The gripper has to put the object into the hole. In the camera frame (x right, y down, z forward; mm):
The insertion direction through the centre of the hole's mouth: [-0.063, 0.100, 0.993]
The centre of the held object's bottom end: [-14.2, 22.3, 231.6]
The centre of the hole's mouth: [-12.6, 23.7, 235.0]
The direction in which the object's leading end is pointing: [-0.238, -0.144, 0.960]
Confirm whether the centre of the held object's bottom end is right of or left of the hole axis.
left
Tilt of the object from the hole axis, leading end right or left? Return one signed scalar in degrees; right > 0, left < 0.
-10
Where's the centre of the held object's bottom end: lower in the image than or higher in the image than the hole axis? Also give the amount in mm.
higher, 1.1 mm
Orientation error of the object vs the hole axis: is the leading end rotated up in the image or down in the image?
up
